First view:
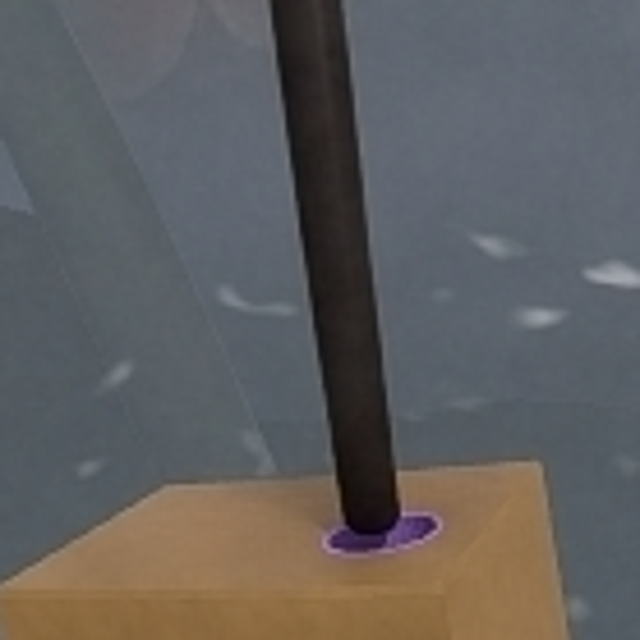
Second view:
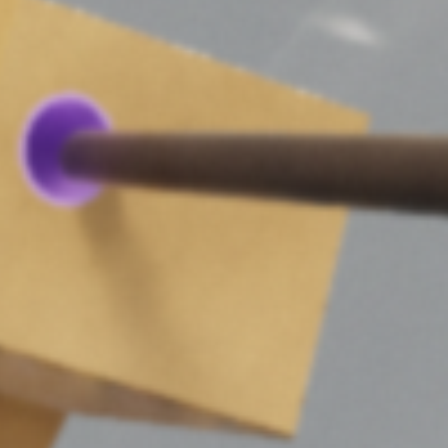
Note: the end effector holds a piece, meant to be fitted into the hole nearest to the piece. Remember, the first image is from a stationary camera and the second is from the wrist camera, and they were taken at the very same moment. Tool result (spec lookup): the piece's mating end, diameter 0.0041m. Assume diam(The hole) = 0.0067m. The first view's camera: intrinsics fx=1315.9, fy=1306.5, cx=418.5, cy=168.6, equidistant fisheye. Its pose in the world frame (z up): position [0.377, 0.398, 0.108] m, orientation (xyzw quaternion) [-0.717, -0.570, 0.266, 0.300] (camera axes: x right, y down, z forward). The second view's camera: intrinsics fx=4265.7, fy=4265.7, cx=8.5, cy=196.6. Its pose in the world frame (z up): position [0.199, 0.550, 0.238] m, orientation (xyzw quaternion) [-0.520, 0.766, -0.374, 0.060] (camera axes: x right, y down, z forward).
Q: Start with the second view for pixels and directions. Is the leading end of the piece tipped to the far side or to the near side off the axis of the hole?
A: Far side
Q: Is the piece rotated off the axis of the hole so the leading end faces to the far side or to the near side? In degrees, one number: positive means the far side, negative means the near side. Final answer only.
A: 3
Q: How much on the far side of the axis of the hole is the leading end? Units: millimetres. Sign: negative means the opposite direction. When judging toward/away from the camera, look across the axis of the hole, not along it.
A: 0.6
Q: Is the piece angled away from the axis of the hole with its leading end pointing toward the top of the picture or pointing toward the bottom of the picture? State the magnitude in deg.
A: Up, 1°
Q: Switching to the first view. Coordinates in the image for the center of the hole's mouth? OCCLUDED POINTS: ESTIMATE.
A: [382, 533]
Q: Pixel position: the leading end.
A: [373, 530]
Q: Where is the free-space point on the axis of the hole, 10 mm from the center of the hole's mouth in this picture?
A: [353, 377]
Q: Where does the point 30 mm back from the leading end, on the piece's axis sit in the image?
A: [311, 45]
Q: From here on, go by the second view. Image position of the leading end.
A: [76, 157]
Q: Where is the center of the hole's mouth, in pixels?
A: [68, 149]
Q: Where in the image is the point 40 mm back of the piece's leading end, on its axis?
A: [417, 174]
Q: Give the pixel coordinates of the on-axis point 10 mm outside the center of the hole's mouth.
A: [151, 151]
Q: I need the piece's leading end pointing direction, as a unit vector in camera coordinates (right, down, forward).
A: [-0.48, -0.03, 0.88]
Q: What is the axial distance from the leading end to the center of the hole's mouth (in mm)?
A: 0.1 mm
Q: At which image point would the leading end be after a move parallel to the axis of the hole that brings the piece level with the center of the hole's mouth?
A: [75, 157]
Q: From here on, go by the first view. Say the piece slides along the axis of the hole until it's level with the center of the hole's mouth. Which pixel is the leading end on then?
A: [373, 531]
